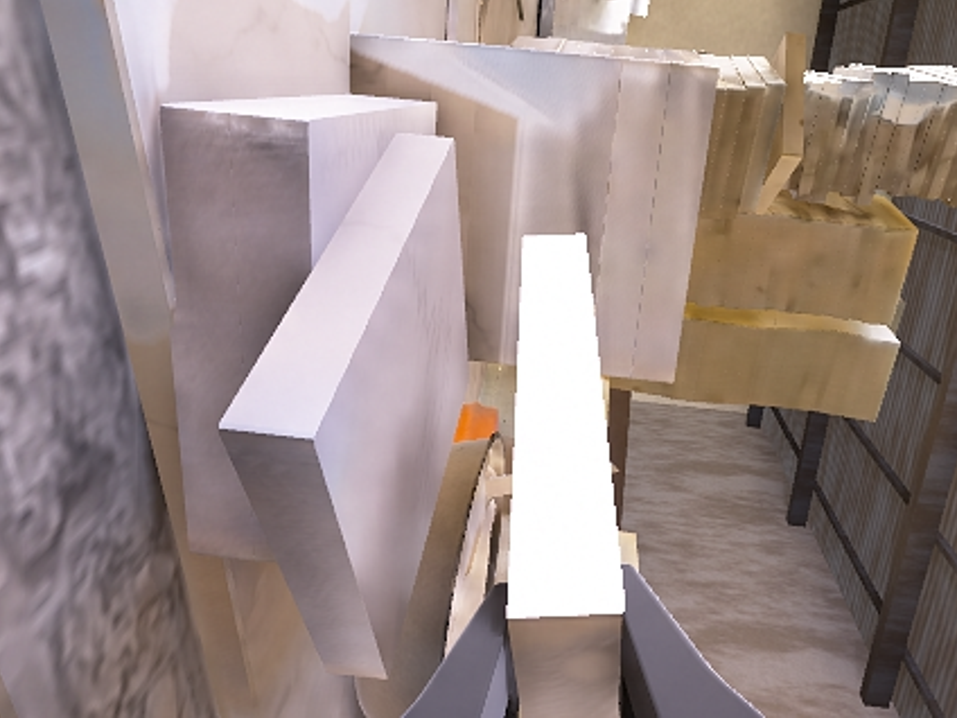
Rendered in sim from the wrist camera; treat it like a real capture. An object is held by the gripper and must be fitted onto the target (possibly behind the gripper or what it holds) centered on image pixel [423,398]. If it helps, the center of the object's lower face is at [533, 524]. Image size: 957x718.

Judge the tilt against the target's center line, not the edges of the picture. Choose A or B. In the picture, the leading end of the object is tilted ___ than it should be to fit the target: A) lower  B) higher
A
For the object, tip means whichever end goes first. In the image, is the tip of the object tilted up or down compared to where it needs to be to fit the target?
down
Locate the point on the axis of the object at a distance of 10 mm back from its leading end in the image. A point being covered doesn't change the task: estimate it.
[577, 522]
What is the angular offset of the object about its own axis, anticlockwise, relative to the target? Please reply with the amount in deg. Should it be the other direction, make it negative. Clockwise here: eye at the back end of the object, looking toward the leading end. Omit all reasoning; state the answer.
-6
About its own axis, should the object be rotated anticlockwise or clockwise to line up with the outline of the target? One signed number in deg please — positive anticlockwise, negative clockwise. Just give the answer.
6
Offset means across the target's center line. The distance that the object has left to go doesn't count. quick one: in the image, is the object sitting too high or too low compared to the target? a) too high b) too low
b
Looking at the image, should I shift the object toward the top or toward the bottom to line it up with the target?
Shift it toward the top of the image.
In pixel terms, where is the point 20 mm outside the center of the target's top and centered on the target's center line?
[502, 407]
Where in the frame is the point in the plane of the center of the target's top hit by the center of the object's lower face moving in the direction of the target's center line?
[395, 507]
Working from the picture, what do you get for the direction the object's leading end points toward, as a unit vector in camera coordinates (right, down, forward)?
[-1.00, 0.04, 0.01]
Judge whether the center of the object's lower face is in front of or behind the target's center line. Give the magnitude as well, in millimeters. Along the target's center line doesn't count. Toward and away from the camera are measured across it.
Hard to tell from this view: somewhere between 19.0 mm in front and 8.0 mm in front. A closer look or another angle would help.
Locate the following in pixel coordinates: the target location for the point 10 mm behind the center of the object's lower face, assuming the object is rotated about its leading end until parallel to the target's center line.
[577, 529]
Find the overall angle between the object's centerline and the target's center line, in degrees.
9
